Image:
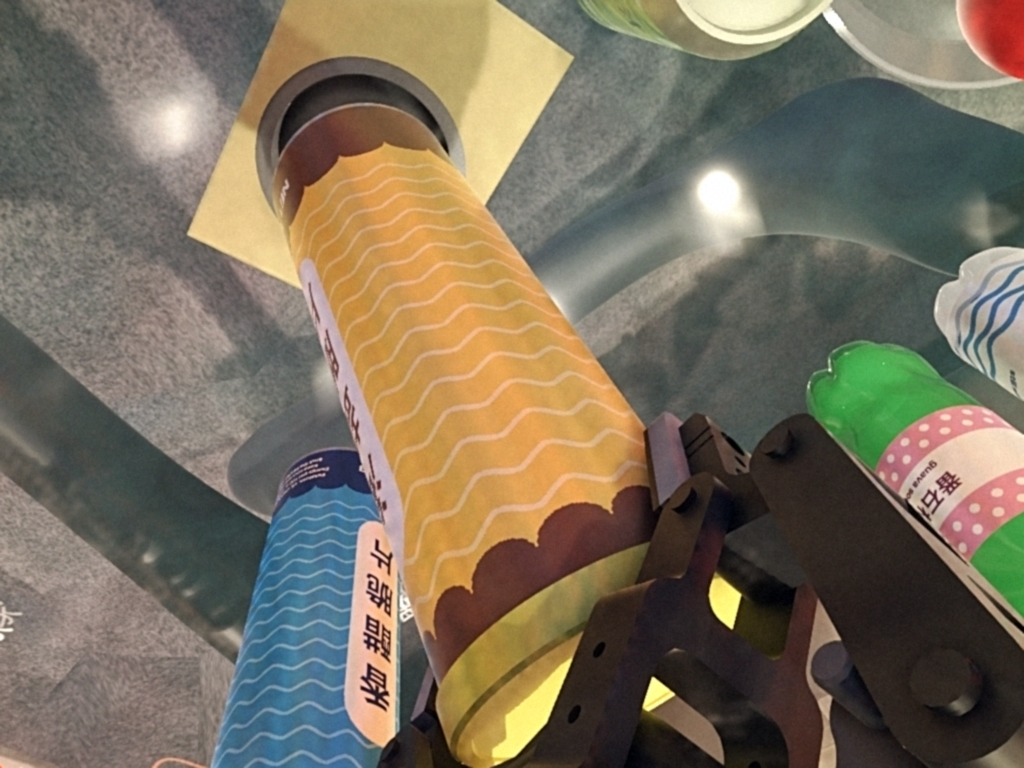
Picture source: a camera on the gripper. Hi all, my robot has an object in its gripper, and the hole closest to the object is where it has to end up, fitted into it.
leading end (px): [364, 189]
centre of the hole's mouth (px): [363, 169]
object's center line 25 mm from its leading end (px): [381, 223]
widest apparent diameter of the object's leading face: 178 px
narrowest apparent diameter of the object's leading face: 160 px
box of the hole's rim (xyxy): [271, 74, 451, 252]
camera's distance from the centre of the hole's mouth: 29.6 cm
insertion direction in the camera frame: [-0.13, -0.51, 0.85]

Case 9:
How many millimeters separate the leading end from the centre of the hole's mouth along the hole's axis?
Hard to tell when looking along the axis: roughly 2 to 33 mm. A side view would help.
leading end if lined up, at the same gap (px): [360, 180]
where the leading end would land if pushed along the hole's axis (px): [366, 178]

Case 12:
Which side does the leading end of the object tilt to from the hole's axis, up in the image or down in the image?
up

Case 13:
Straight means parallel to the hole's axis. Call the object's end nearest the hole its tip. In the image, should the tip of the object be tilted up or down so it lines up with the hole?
down

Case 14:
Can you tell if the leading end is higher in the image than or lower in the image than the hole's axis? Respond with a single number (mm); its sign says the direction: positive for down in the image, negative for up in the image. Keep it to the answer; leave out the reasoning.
4

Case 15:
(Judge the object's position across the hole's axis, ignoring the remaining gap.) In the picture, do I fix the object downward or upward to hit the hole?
Fix it upward in the picture.

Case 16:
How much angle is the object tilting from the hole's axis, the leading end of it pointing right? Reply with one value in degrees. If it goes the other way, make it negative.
-16

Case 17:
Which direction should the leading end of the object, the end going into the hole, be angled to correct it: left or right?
right

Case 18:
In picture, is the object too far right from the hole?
Yes
